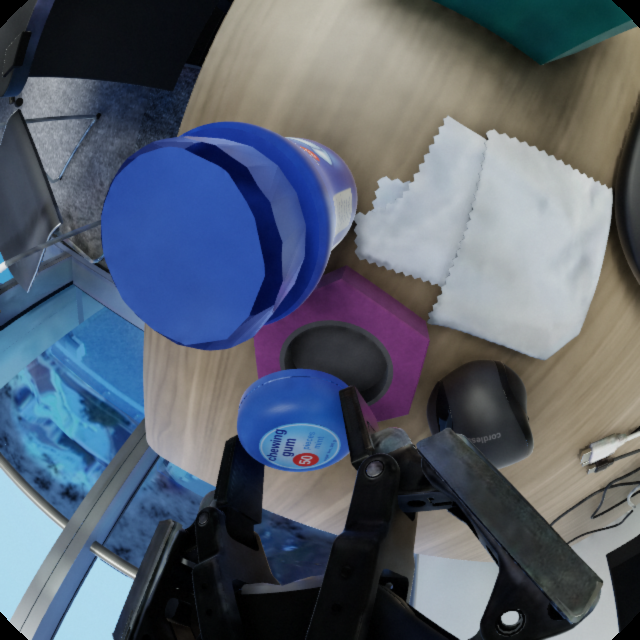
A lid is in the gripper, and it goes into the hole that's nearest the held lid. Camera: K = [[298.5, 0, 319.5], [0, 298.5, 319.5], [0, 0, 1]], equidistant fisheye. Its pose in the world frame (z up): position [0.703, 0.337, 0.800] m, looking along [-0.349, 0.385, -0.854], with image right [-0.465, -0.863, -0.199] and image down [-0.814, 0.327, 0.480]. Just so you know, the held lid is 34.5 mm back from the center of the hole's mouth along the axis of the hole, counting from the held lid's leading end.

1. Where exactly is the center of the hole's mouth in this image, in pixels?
x=334, y=371
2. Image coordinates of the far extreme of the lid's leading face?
x=290, y=446
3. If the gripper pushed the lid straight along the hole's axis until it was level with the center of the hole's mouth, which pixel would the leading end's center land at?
x=314, y=367
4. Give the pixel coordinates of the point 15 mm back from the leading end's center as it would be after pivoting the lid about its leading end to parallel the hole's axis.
x=289, y=436
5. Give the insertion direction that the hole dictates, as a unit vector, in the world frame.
[0.00, 0.00, -1.00]
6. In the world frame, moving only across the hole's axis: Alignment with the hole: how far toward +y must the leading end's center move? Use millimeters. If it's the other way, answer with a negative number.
-9.5
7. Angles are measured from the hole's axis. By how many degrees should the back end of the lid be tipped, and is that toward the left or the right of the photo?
16°, toward the left.
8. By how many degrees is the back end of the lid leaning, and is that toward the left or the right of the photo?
16°, toward the right.
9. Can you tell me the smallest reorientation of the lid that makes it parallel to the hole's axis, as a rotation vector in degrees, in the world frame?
[-14, 8, 0]
